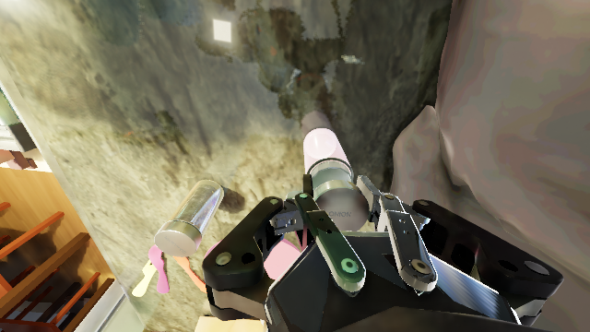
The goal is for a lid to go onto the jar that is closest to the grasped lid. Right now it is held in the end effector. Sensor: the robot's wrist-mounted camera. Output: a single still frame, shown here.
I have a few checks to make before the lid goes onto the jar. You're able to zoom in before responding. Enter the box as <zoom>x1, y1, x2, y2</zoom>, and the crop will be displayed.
<zoom>280, 140, 380, 240</zoom>
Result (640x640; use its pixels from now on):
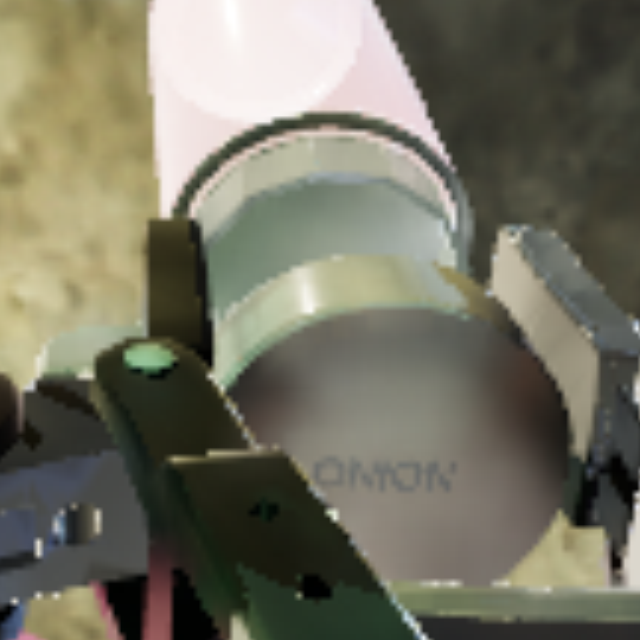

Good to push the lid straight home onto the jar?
Not yet. Tilt the lid's rear end 3 degrees left and 9 degrees to the far side, pivoting on its leading end. Shift the lid 5 mm to the near side. Then slide it straight on.

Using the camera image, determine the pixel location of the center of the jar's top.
(328, 290)

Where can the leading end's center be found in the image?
(361, 412)

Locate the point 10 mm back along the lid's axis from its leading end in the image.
(377, 458)

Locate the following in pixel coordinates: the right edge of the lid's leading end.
(537, 367)

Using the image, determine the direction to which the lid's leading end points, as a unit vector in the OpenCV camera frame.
[0.01, -0.35, 0.94]

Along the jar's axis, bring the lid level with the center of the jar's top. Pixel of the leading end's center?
(336, 319)
